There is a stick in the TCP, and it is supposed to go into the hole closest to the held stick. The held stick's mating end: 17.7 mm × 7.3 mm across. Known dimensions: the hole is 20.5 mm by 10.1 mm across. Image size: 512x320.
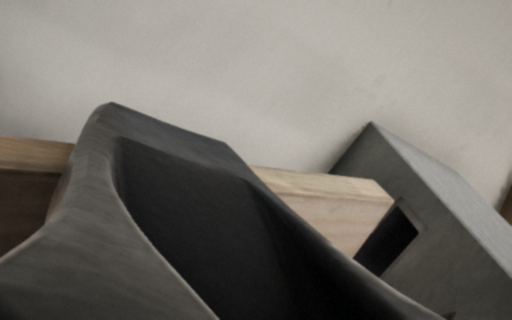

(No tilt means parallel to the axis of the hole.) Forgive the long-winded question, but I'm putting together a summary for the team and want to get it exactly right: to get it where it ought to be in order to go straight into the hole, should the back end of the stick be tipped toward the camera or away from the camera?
Away
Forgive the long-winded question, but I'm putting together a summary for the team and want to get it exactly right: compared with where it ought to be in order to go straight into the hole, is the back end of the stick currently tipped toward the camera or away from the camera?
Toward
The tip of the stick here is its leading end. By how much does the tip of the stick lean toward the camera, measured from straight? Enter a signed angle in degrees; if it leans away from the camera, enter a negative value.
-11.5°
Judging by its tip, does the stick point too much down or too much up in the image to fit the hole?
up
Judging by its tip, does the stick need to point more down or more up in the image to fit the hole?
down
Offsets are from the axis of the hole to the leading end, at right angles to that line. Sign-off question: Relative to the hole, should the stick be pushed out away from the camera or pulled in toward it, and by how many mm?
Out away from the camera, 4 mm
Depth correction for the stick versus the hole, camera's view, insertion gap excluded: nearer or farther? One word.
farther
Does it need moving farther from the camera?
Yes.
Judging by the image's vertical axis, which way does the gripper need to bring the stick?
Down
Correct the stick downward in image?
Yes
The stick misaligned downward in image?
No
